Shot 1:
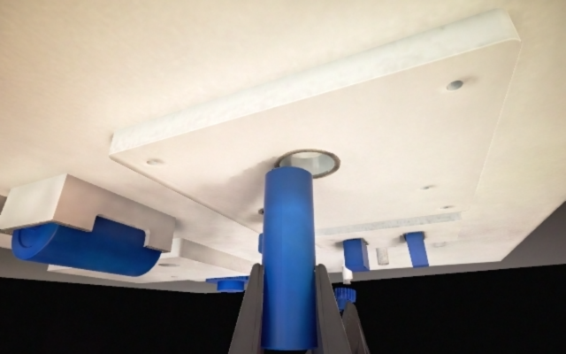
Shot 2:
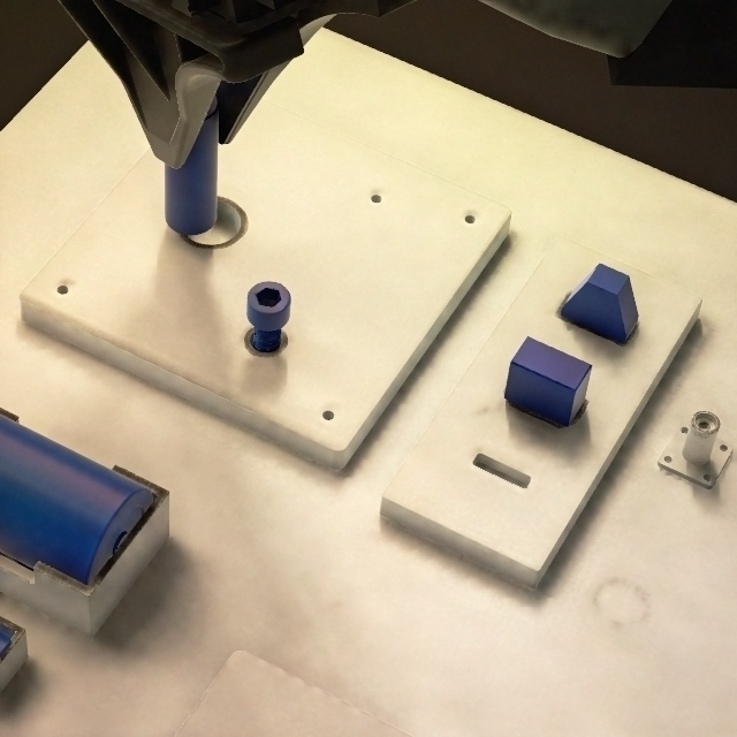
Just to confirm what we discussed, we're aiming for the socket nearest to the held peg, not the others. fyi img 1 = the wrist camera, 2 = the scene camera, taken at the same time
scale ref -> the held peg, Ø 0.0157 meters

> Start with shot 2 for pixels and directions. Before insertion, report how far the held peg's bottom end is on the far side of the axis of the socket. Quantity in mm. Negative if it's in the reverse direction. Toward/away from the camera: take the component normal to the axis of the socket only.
-2
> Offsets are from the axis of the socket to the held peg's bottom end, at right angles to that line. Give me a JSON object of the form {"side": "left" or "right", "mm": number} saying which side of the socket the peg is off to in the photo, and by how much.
{"side": "left", "mm": 6}
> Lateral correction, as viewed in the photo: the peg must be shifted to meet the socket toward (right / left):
Right
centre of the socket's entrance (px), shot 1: [306, 165]
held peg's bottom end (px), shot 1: [288, 176]
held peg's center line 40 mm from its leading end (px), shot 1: [288, 309]
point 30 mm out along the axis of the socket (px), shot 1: [310, 255]
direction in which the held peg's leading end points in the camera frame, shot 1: [0.01, -0.91, 0.42]
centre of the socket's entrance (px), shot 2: [210, 222]
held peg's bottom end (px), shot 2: [190, 217]
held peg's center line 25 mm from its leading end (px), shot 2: [191, 160]
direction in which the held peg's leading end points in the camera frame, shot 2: [-0.07, 0.61, 0.79]
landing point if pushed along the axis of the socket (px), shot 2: [190, 227]
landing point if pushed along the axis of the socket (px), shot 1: [288, 163]
